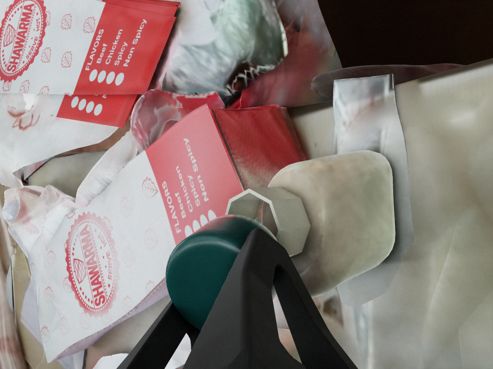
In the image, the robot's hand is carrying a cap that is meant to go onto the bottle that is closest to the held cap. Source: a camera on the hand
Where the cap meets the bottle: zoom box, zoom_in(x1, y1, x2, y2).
zoom_in(70, 119, 320, 369)
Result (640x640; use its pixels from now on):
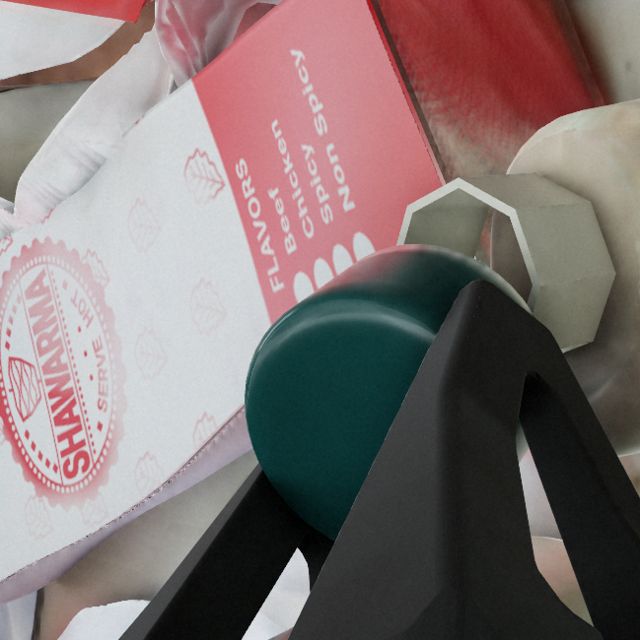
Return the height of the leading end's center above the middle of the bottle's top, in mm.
11.1 mm
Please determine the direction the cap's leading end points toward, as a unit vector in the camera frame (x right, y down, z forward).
[0.34, -0.22, 0.91]
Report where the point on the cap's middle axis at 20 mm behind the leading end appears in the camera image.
(372, 424)
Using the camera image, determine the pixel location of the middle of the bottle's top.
(460, 279)
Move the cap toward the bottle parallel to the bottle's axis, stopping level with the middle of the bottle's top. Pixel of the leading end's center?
(481, 354)
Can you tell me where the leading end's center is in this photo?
(429, 366)
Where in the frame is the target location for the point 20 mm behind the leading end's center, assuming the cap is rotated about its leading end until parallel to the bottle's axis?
(321, 389)
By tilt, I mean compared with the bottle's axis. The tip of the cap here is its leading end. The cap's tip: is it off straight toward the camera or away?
Away, by 19°.
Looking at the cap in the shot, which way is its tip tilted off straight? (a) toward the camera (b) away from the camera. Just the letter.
b
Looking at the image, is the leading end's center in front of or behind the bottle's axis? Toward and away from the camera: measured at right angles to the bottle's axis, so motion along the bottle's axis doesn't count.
in front
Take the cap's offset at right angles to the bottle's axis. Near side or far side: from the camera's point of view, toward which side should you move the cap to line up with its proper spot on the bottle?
Far side
